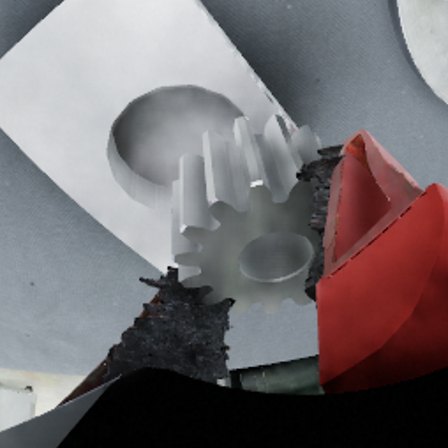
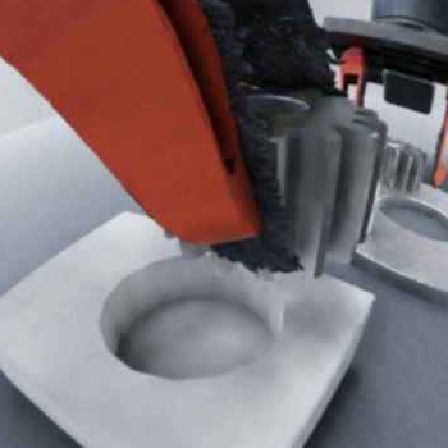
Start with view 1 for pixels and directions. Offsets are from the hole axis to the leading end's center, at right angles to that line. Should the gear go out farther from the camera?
No
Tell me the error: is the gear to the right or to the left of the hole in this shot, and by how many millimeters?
To the right, 17.7 millimeters
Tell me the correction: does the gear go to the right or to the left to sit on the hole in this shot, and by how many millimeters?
To the left, 17.7 millimeters
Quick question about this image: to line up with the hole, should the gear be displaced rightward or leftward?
It should be displaced leftward.
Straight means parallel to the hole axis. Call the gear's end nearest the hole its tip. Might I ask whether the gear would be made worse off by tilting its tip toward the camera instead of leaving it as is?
Yes
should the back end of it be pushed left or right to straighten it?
right
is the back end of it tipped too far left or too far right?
left
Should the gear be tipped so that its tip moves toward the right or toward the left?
Its tip should move toward the left.
